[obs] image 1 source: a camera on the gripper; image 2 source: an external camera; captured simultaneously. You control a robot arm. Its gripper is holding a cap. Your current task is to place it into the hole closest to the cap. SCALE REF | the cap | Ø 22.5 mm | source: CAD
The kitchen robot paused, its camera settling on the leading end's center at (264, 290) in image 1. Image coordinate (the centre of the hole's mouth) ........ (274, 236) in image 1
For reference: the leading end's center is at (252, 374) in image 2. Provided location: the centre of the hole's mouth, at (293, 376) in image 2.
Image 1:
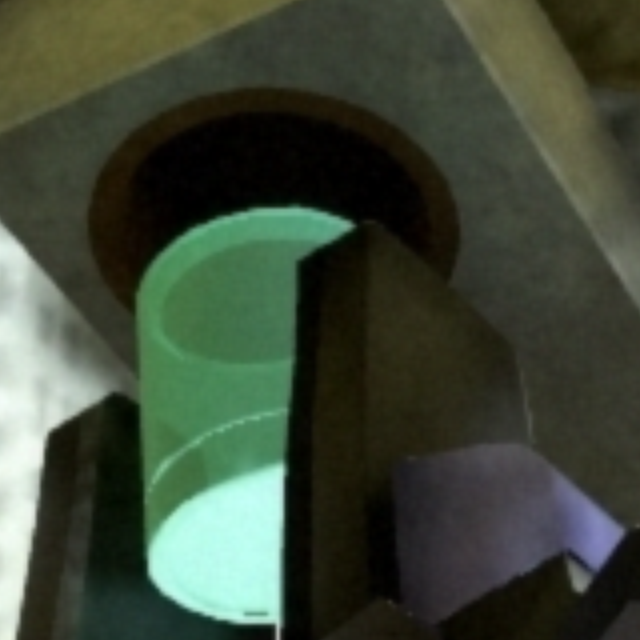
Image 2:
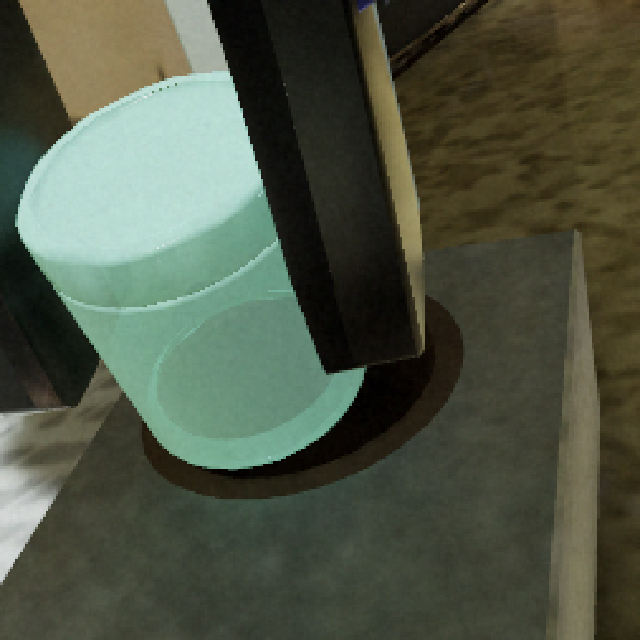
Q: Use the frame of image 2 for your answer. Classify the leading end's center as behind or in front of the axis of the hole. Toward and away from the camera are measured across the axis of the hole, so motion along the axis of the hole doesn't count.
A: in front
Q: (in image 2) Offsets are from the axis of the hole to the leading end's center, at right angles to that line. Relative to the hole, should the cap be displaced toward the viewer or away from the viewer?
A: Away from the viewer
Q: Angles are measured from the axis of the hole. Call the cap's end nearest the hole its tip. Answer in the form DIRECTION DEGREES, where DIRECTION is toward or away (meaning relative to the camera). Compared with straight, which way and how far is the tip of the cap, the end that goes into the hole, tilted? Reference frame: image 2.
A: away 12.2
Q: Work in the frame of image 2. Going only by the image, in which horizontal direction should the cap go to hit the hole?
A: Rightward
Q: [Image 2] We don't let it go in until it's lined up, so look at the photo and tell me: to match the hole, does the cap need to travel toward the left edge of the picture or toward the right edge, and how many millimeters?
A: Toward the right edge, 4 mm
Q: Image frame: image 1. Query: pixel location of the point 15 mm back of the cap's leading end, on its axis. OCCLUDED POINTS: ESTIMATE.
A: (280, 433)
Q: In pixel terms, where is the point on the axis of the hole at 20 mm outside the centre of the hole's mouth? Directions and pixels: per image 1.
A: (254, 407)
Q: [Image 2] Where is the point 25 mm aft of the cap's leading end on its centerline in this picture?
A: (151, 162)
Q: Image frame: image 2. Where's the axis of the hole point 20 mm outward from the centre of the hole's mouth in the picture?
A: (223, 199)
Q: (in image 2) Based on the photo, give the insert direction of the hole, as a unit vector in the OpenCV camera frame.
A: [0.35, 0.74, 0.57]
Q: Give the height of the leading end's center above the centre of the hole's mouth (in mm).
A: 3 mm
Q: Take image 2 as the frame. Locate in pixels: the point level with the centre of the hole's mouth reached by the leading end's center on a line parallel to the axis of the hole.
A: (262, 396)
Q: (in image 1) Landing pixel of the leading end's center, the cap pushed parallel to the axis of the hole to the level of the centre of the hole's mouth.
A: (266, 267)
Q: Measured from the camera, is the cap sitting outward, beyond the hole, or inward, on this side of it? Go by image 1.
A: Outward
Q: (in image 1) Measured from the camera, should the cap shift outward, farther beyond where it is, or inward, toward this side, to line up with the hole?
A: Inward
